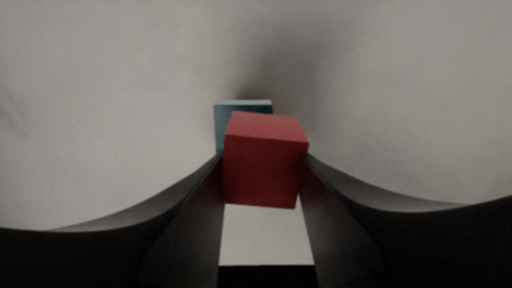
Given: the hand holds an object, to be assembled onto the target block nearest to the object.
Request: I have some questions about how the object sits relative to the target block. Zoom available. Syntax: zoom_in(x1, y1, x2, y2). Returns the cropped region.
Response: zoom_in(180, 50, 330, 200)
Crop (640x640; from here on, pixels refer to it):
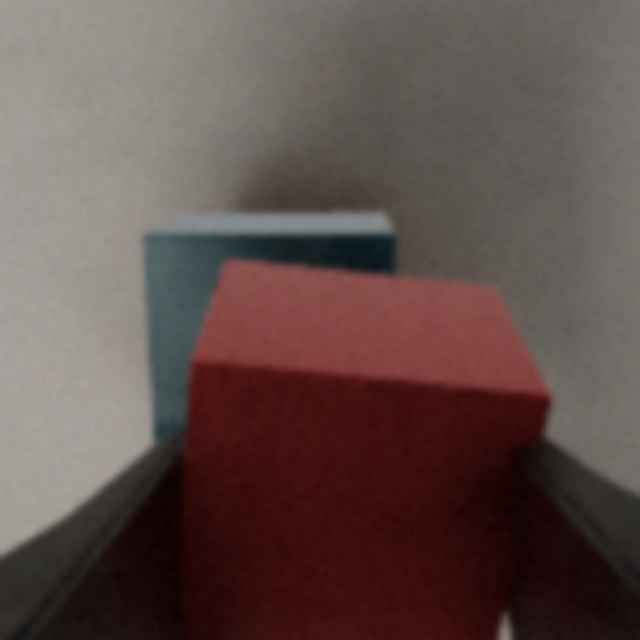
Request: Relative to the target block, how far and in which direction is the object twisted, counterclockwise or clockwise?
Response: It's twisted 6.4° clockwise.
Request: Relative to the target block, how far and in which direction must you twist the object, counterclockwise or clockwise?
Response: Twist it 6.4° counterclockwise.
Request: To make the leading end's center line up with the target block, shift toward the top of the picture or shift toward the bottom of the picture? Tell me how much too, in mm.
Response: Up, 3.9 mm
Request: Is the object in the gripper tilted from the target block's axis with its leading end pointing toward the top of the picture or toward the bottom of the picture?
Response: Up
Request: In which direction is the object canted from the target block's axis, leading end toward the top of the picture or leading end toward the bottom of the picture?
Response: Up
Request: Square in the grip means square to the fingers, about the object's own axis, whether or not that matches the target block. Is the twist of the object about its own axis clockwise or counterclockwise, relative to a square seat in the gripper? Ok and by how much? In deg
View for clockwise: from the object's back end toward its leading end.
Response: Clockwise, 10.3°
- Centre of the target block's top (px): (271, 357)
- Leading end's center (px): (345, 395)
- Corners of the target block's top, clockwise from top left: (141, 233), (397, 231), (393, 473), (154, 474)
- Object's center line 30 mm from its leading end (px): (349, 492)
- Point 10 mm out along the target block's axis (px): (267, 372)
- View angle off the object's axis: 24.0°
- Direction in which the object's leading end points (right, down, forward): [0.00, -0.41, 0.91]
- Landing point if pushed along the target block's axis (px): (344, 380)
